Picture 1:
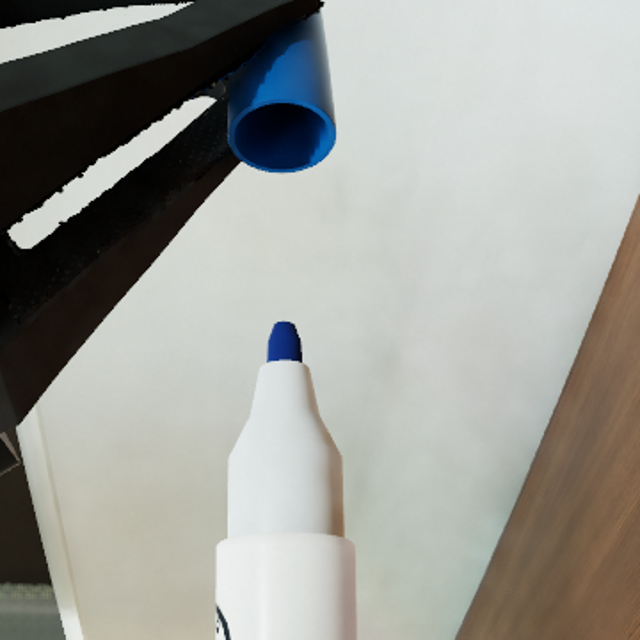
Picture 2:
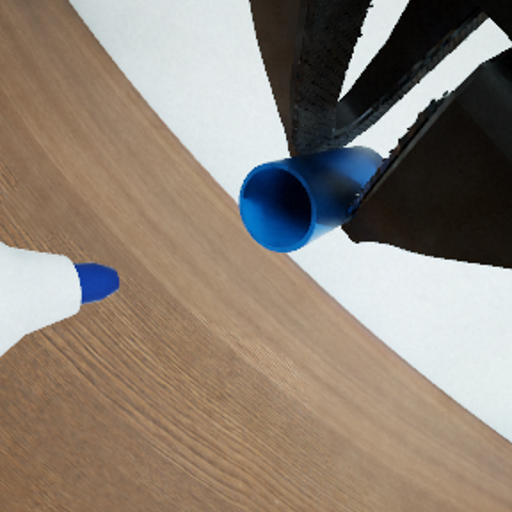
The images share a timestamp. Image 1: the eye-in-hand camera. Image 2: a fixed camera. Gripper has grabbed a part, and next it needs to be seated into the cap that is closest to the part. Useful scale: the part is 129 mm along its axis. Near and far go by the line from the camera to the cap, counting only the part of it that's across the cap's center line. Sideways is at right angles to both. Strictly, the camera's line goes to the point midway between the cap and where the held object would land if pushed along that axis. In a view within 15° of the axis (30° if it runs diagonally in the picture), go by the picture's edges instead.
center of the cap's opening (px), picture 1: (282, 137)
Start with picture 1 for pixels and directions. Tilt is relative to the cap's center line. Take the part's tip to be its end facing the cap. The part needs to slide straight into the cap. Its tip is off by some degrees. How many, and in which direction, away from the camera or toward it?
11 degrees, toward the camera.
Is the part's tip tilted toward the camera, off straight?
Yes.
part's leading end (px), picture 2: (118, 278)
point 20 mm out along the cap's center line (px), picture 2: (198, 236)
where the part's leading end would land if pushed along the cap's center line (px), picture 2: (283, 214)
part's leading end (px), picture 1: (284, 320)
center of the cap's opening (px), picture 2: (275, 208)
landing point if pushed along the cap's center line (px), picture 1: (279, 129)
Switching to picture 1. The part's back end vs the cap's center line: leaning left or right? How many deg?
1° left
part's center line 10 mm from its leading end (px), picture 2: (36, 288)
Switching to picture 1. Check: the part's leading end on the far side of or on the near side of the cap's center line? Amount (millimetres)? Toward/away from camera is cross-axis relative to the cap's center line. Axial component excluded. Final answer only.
2 mm to the near side
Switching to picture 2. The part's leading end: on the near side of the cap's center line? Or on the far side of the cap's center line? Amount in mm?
1 mm to the near side
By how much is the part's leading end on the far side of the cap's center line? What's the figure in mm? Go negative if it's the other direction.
-1
